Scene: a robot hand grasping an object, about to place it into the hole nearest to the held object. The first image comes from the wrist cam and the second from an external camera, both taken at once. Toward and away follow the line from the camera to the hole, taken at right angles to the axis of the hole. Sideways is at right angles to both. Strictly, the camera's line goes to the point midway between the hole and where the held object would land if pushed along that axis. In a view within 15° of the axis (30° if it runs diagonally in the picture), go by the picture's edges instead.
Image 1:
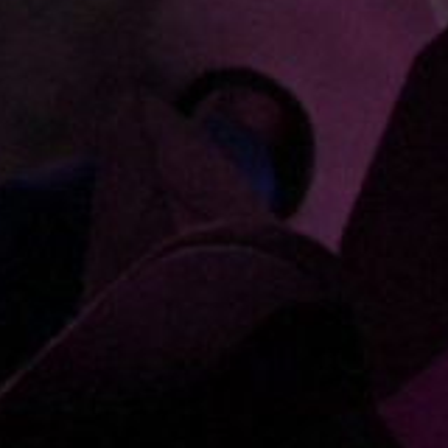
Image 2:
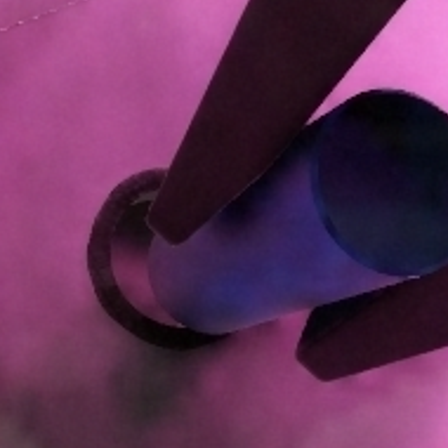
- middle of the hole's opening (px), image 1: [239, 150]
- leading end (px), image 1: [221, 173]
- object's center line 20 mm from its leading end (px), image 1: [152, 203]
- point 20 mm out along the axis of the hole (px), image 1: [175, 181]
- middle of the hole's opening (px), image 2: [182, 255]
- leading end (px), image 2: [213, 267]
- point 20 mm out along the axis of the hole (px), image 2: [242, 223]
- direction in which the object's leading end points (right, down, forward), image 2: [-0.49, 0.19, 0.85]
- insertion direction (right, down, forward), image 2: [-0.51, 0.20, 0.83]
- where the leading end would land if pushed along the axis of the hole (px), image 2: [207, 269]
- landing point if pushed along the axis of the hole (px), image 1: [226, 171]

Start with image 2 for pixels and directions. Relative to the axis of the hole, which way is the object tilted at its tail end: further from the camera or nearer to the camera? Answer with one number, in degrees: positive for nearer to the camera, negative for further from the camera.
1.7

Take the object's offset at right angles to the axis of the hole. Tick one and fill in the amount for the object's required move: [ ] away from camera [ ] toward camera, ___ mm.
Toward camera, 2.0 mm
